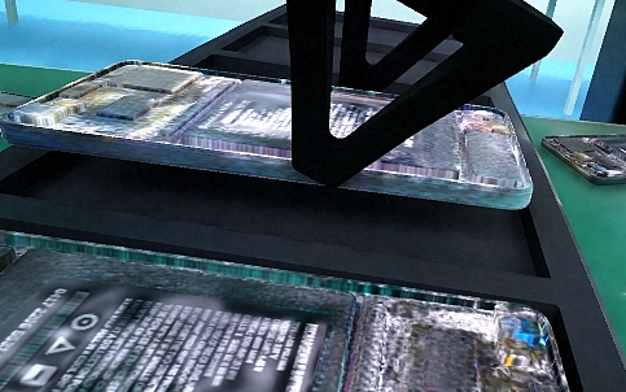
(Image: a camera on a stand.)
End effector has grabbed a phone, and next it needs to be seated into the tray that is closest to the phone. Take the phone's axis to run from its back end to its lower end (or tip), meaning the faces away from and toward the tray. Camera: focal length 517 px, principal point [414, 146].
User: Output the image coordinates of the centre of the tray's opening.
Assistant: [301, 176]

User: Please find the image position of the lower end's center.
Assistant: [294, 132]

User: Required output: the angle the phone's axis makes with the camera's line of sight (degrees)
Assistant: 66

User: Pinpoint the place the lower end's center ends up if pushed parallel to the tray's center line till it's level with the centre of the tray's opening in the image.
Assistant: [291, 175]

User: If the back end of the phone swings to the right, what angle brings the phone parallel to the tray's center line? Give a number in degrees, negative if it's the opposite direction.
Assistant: 1

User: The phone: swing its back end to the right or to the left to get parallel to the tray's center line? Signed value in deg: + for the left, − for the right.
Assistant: -1

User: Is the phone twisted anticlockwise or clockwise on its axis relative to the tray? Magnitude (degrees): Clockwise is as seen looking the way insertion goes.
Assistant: 0°

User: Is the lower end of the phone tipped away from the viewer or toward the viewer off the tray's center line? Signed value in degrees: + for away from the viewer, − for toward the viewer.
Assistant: 0
